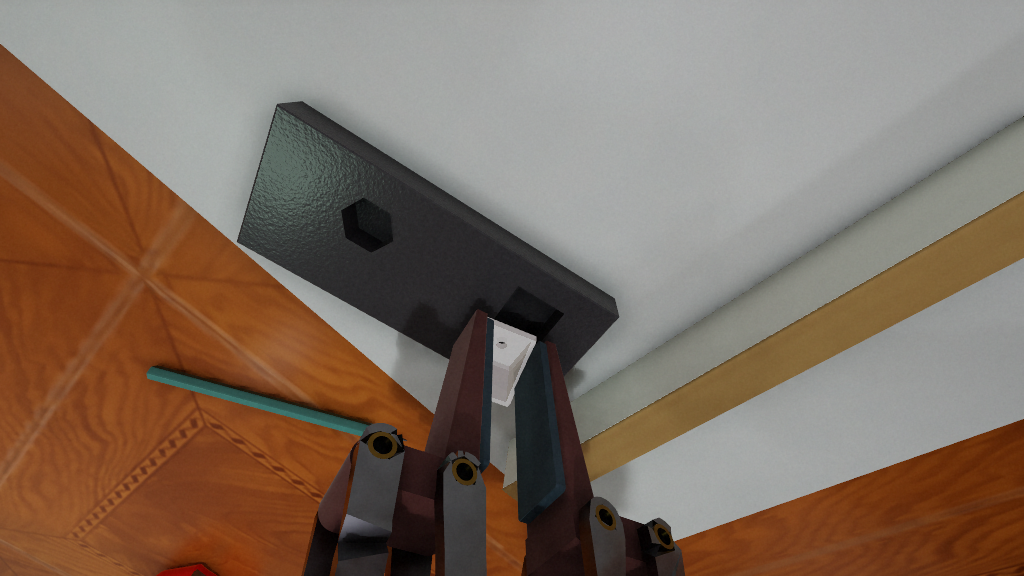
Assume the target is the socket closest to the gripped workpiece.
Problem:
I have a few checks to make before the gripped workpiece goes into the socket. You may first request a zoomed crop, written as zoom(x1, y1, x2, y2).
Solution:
zoom(410, 220, 620, 430)
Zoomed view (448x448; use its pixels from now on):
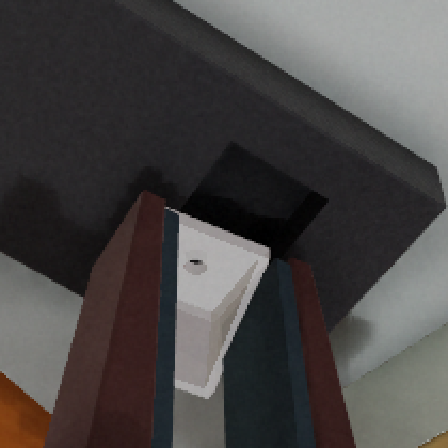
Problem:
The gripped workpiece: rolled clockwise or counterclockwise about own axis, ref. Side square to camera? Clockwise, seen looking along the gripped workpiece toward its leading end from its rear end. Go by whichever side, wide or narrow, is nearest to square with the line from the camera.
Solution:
Clockwise
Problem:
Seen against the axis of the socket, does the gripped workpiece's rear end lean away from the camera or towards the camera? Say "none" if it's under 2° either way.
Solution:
Away
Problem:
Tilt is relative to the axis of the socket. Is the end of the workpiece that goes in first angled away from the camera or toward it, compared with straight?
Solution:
toward
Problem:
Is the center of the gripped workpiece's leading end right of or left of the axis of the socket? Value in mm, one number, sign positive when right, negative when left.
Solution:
-8.5
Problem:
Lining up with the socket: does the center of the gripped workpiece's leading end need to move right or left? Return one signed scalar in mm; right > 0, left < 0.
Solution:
8.5
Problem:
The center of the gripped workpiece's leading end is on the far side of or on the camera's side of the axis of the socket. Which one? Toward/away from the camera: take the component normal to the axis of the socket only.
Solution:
Far side
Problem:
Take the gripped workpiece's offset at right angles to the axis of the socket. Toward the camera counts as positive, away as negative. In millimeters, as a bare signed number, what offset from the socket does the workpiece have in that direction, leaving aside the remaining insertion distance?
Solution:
-8.5
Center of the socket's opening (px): [247, 213]
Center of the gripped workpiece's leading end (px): [192, 262]
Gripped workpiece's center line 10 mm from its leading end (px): [187, 305]
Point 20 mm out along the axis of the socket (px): [238, 276]
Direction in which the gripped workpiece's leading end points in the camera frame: [0.07, -0.66, 0.75]
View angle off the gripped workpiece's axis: 49.6°
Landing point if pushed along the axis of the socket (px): [196, 241]
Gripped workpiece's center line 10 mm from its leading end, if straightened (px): [184, 295]
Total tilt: 14.1°
